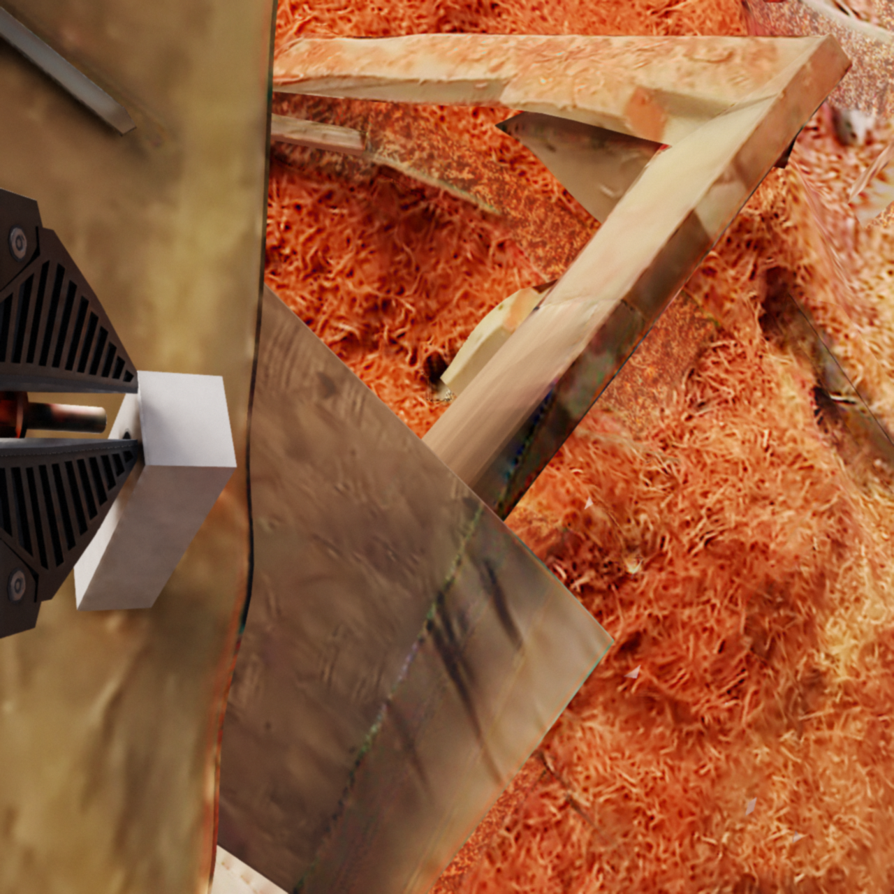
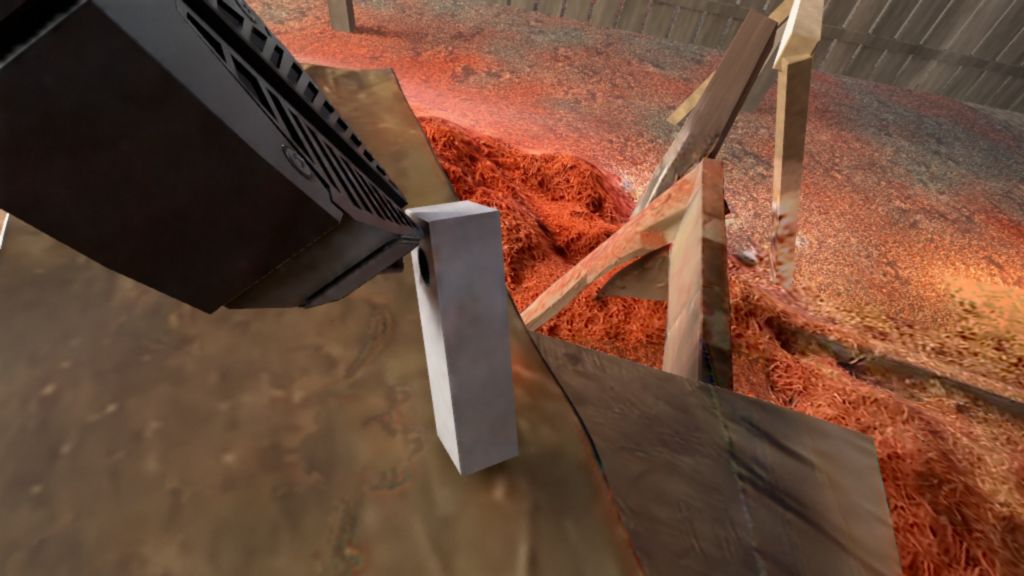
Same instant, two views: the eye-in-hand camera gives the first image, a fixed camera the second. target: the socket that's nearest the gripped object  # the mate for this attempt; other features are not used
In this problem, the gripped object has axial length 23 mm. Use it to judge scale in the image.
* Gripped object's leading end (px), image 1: (103, 420)
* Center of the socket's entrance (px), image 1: (125, 454)
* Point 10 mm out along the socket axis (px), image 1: (76, 452)
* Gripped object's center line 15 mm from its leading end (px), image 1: (30, 417)
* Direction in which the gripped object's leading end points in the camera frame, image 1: [0.78, 0.03, 0.62]
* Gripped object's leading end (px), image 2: (401, 263)
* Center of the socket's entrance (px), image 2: (423, 266)
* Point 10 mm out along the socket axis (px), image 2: (385, 273)
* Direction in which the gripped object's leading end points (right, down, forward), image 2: [0.86, -0.11, 0.50]
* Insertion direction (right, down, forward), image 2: [0.89, -0.21, 0.40]
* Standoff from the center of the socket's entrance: 3.9 mm
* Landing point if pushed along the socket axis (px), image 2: (415, 260)
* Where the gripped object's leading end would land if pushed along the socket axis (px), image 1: (122, 421)

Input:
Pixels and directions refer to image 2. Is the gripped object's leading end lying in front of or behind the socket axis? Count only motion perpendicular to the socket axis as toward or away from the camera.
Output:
Behind

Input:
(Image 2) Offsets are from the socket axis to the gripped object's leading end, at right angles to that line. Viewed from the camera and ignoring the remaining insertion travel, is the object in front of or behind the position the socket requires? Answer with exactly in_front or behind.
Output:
behind

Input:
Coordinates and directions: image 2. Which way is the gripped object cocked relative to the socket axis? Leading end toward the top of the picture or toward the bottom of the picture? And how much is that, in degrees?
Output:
Down, 5 degrees

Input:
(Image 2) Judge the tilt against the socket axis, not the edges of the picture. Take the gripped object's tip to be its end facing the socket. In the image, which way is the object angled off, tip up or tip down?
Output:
Tip down

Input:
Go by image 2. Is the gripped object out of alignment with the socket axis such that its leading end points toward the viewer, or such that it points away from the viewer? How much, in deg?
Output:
Away, 6 degrees
